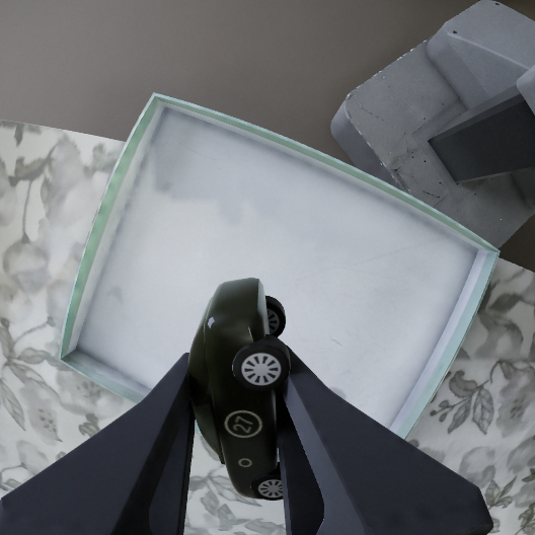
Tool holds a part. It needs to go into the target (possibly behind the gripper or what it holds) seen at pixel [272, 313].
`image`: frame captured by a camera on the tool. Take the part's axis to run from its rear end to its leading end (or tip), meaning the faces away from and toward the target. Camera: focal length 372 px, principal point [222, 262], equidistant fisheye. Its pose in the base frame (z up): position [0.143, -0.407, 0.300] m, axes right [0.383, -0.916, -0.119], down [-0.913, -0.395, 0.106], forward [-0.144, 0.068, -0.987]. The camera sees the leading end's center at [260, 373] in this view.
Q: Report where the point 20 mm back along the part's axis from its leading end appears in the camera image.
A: [258, 411]
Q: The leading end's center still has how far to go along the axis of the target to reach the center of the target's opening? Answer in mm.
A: Can't tell exactly from nearly end-on: probably 131 to 159 mm. A side view would help.
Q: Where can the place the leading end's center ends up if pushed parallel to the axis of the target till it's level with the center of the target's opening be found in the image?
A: [264, 293]
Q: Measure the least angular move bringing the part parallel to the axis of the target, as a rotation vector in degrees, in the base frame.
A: [-5, 10, 0]
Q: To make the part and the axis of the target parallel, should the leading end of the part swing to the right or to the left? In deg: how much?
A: 0°
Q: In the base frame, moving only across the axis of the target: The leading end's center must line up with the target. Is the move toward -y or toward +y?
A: -y
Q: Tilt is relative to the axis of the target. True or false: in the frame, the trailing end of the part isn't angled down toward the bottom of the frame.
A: False
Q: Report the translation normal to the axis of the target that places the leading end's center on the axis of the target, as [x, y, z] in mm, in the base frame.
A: [-11.4, -11.4, 0.0]
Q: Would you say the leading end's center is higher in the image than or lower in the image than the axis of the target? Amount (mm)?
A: higher, 15 mm
